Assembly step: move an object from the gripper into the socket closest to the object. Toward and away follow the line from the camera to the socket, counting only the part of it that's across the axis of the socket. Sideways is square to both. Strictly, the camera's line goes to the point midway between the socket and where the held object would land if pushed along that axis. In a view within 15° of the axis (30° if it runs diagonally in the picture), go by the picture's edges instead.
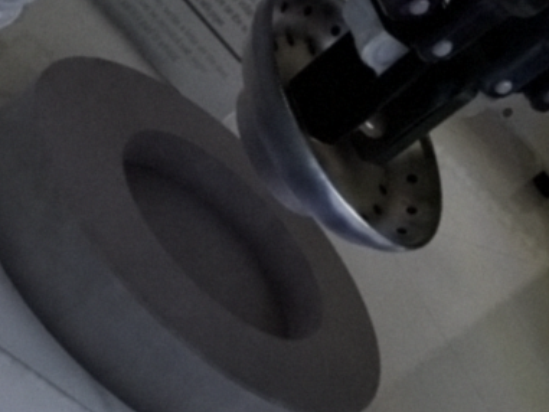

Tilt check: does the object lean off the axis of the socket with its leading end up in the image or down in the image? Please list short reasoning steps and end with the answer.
Leading end at x=283, y=150
10 mm back along its center line: x=313, y=136
If it were straight, that would be at x=310, y=128
The difference has a component of 8.1 px down in the image
At about 3.78 px/mm, that's 8.1 / 3.78 = 2.1 mm
Its back end leans asin(2.1 / 10) = 12° that way, so its leading end points up in the image
Final answer: up
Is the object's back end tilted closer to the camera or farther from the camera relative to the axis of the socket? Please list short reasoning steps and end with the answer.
If it were straight, the object would be seen about 71° from end-on
It's seen about 62° from end-on
Its back end leans 71 - 62 = 9° closer to the camera, so its leading end points farther from the camera
Final answer: closer
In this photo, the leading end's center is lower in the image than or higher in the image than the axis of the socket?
higher
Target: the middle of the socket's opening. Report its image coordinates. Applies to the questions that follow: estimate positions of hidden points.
x=230, y=234
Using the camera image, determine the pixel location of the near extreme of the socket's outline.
x=184, y=273
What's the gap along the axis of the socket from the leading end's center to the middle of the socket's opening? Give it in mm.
27.5 mm
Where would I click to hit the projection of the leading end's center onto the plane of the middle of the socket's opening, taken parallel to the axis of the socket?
x=210, y=209
